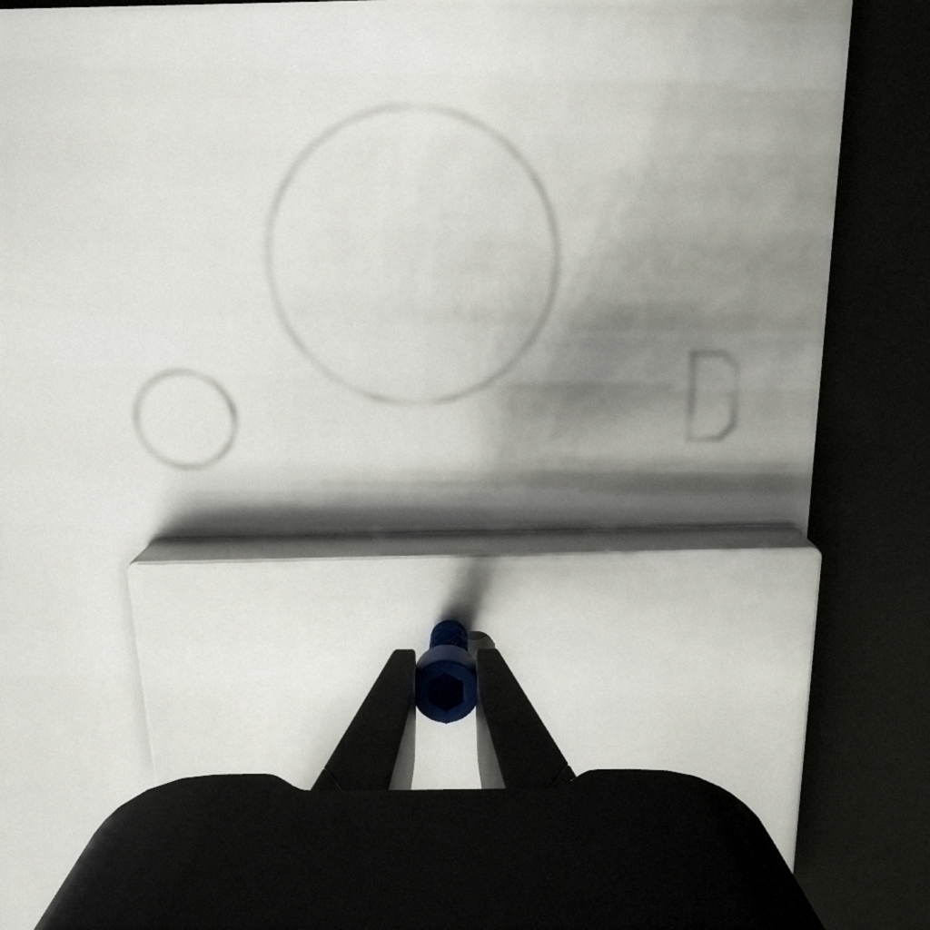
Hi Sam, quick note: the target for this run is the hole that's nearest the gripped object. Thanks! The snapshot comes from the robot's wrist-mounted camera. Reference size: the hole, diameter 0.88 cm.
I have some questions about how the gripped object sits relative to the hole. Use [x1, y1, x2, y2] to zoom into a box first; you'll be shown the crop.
[350, 570, 530, 750]
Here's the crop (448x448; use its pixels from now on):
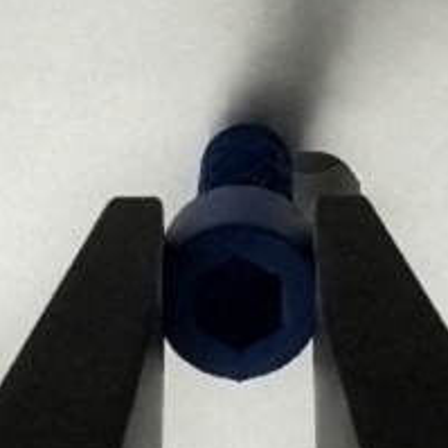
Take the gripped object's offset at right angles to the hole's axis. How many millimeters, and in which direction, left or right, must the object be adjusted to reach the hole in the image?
6 mm, right
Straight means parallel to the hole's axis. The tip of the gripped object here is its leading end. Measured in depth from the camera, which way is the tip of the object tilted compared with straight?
Away from the camera
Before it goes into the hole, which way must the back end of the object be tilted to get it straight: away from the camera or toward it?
The back end must be tilted 5° away from the camera.
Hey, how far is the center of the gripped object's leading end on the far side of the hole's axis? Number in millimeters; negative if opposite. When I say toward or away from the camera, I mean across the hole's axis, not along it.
-4
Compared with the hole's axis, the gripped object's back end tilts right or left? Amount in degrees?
0°
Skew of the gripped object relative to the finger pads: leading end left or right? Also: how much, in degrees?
2° right
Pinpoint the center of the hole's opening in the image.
(311, 198)
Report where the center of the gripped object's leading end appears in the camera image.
(246, 165)
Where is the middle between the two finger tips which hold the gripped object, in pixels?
(222, 241)
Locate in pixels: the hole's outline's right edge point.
(361, 199)
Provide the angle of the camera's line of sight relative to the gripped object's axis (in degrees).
21
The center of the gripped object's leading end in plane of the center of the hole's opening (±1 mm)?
yes
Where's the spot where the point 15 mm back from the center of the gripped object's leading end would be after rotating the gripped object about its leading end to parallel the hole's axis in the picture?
(243, 248)
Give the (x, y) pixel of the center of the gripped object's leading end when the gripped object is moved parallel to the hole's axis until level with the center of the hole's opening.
(246, 162)
